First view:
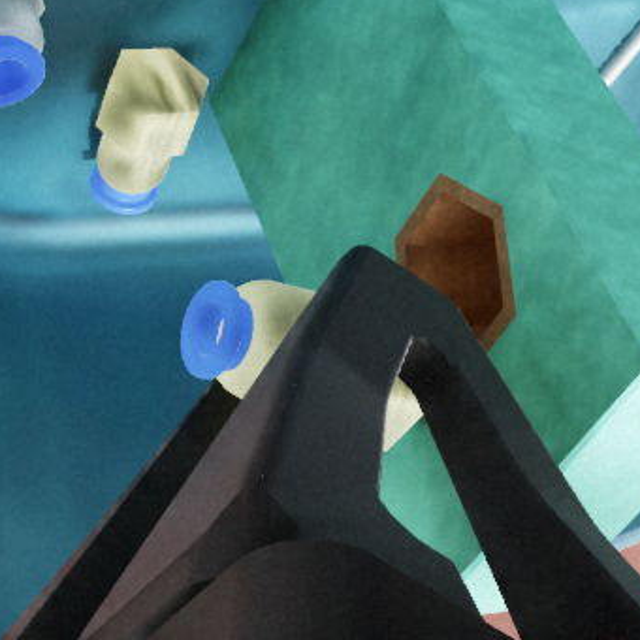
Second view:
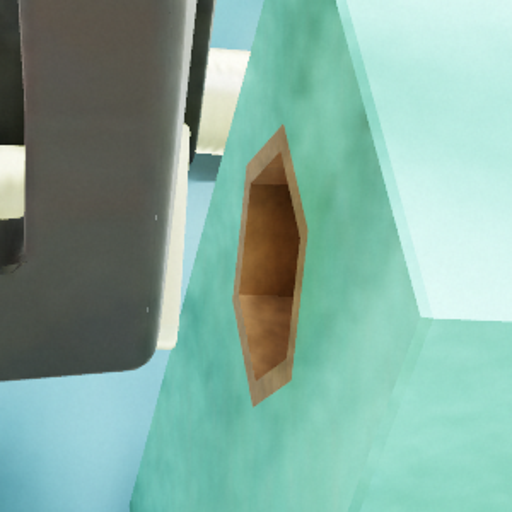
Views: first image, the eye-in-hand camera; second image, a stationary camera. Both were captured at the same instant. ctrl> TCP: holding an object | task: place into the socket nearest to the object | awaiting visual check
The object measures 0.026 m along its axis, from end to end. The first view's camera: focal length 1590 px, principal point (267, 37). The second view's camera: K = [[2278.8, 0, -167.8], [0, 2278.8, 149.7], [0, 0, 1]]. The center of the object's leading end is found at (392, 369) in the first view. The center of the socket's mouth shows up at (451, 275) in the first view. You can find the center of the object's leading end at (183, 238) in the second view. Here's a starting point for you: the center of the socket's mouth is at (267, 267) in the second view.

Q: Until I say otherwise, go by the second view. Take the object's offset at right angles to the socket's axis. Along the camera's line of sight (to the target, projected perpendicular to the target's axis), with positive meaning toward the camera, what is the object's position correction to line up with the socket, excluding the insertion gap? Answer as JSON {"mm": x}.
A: {"mm": -11}
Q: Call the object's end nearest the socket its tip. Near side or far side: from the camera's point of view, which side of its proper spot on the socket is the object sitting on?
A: Near side
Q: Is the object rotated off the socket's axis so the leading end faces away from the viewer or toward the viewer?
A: toward
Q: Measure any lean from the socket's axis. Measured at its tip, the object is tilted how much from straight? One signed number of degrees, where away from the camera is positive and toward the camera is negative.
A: -12°
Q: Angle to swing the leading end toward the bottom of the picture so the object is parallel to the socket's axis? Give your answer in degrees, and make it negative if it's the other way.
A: -1
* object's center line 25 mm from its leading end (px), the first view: (212, 329)
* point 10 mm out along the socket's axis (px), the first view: (383, 274)
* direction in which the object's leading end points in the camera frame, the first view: [0.81, 0.28, 0.51]
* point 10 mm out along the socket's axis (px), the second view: (151, 262)
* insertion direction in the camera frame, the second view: [1.00, 0.04, 0.06]
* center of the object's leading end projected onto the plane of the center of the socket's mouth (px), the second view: (302, 243)
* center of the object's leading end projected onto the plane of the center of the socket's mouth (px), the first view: (459, 367)
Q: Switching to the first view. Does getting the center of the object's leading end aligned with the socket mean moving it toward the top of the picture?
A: yes
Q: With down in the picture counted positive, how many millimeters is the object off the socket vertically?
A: 11 mm
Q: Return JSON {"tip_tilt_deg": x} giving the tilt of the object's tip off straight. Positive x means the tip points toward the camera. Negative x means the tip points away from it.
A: {"tip_tilt_deg": -3}
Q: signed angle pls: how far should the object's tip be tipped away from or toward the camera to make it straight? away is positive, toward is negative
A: -3°
